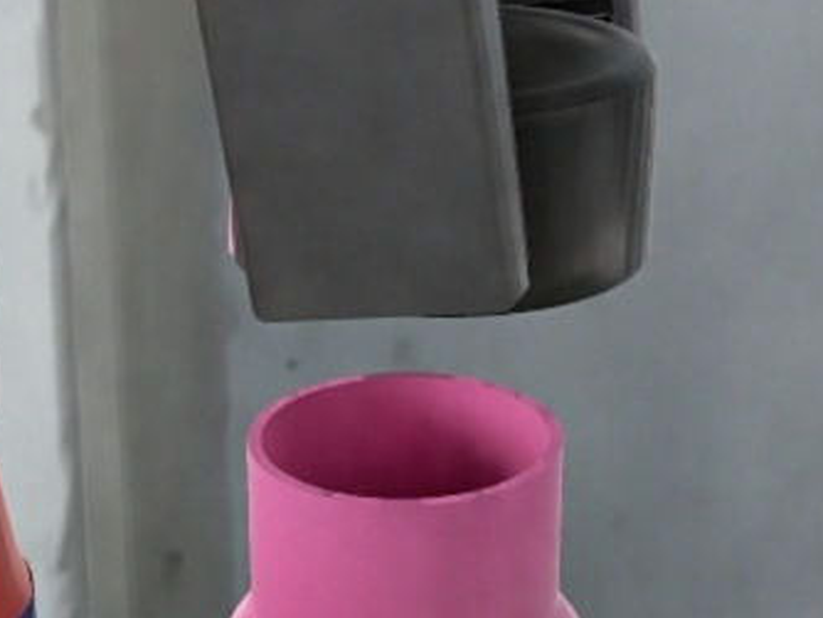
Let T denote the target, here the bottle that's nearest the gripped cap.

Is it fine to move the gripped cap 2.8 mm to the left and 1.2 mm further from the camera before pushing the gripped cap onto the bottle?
Not yet. Swing the gripped cap's back end 3° nearer to the camera, pivoting on its lower end. Then make that move, and guide it straight on.
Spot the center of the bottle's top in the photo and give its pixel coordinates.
[403, 435]
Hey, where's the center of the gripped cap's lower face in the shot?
[436, 247]
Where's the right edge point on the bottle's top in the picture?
[564, 434]
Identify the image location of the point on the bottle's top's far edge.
[404, 371]
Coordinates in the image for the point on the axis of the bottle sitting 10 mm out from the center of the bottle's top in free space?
[403, 333]
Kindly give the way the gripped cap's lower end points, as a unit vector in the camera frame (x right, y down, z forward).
[0.05, 0.91, 0.42]
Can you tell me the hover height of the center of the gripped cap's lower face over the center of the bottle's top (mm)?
18.5
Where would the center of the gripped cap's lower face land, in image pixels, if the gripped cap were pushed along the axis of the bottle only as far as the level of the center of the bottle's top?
[435, 441]
